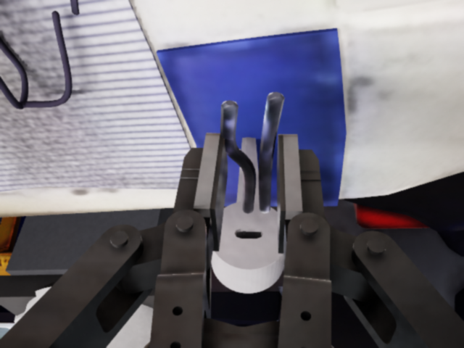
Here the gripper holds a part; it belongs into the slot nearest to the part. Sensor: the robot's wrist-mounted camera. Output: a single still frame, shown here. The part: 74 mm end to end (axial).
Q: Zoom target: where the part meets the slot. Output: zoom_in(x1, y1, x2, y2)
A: zoom_in(190, 130, 310, 250)
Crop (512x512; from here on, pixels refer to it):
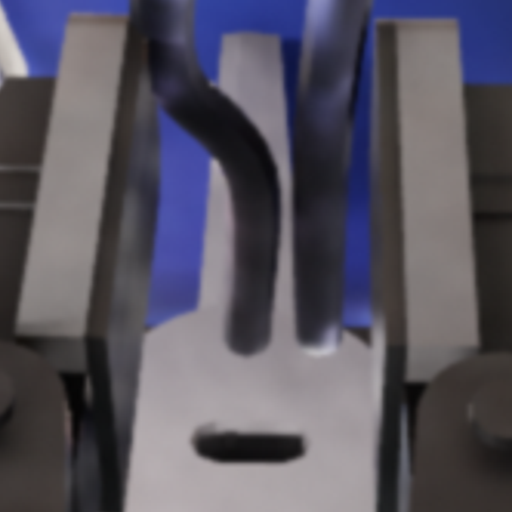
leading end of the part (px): (282, 346)
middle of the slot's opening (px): (250, 441)
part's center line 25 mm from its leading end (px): (290, 213)
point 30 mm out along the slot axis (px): (256, 290)
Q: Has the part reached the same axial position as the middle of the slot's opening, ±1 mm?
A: no
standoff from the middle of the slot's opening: 18.8 mm
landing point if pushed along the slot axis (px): (276, 437)
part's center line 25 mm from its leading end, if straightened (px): (290, 203)
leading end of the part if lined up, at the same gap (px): (253, 351)
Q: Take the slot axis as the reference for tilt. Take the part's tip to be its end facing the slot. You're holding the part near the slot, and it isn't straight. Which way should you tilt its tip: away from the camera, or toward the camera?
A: toward
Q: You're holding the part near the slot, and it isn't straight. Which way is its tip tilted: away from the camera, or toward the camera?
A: away
